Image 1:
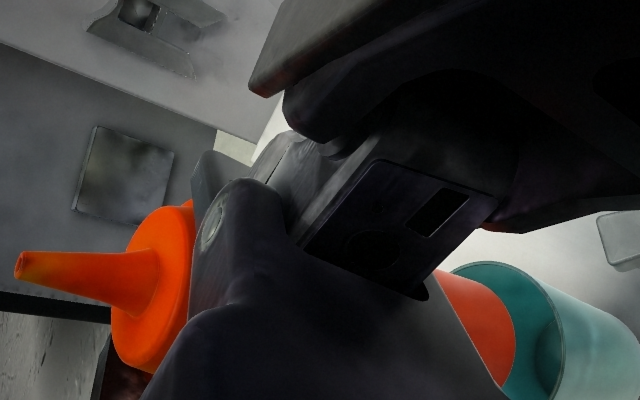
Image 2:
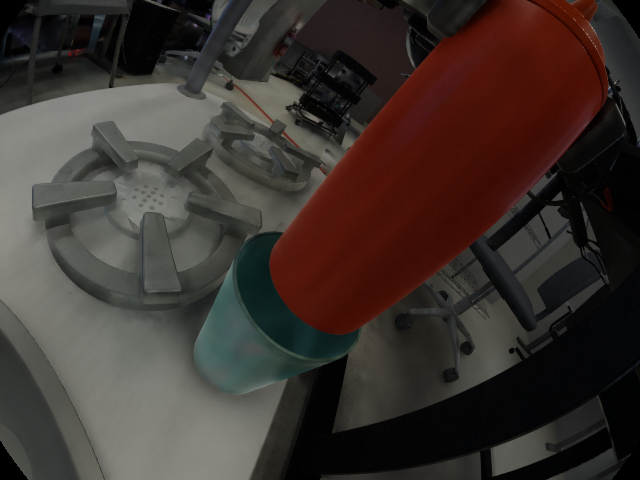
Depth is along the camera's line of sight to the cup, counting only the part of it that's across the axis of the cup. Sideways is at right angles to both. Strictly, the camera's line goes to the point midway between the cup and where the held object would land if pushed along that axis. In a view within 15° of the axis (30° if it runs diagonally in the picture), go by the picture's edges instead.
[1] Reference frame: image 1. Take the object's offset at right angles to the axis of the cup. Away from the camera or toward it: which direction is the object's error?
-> Away from the camera.
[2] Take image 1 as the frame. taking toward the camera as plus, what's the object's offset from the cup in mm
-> -2 mm
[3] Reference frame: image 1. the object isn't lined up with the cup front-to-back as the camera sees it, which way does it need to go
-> forward, toward the camera
